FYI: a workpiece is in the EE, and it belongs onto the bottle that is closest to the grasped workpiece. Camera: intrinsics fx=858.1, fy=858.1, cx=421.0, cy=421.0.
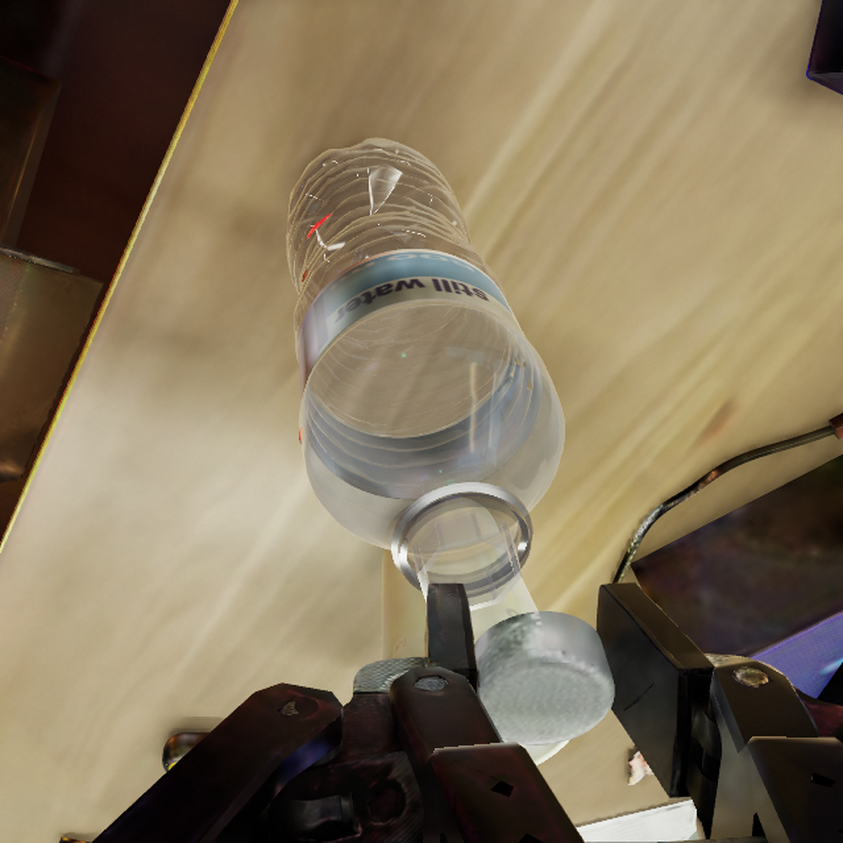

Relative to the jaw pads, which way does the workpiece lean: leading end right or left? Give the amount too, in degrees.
Left, 1°
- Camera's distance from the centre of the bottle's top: 17.2 cm
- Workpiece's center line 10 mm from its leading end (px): [545, 702]
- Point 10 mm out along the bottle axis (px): [480, 614]
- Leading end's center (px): [535, 657]
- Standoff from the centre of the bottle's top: 14.8 mm
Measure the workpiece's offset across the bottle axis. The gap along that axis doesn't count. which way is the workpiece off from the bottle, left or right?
right
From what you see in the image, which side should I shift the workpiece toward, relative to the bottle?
The left
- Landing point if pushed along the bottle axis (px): [517, 600]
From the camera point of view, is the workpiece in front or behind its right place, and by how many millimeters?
Behind, 10.6 mm
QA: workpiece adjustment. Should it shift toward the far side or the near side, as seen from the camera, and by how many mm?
Near side, 10.6 mm
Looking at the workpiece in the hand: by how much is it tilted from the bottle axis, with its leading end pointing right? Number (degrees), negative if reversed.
4
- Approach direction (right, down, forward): [-0.14, -0.58, 0.81]
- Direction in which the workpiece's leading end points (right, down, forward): [-0.07, -0.59, 0.81]
